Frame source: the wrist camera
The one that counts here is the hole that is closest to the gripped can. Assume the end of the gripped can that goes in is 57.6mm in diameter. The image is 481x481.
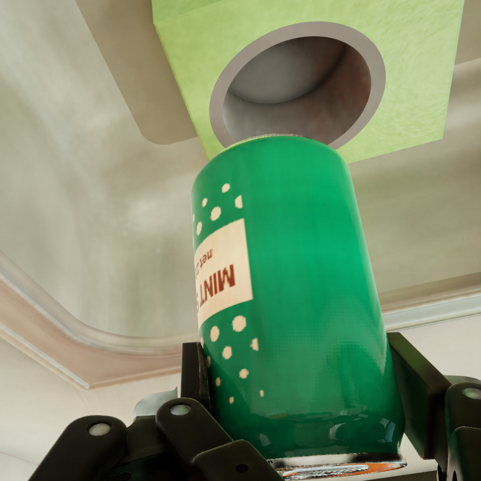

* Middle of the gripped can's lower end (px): [267, 176]
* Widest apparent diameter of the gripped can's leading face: 135 px
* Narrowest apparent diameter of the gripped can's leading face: 78 px
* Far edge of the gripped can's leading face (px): [278, 209]
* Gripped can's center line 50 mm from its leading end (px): [285, 301]
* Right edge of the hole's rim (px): [371, 80]
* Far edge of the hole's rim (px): [306, 153]
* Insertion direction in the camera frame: [-0.09, -0.85, 0.53]
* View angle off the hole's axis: 42°
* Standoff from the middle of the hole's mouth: 0.0425 m
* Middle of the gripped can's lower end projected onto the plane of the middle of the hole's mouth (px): [250, 99]
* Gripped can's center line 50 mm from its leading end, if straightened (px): [292, 293]

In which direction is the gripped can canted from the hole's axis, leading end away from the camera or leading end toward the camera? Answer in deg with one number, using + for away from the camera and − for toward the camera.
-6

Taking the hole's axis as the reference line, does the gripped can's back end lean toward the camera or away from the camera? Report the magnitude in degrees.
Away, 6°

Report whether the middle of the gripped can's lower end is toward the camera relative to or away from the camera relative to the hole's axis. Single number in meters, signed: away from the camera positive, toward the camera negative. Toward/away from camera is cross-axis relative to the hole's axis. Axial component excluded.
-0.0098

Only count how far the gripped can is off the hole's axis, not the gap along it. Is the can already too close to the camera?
Yes

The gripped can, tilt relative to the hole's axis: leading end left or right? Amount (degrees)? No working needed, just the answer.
Right, 4°

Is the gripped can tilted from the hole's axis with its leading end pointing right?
Yes
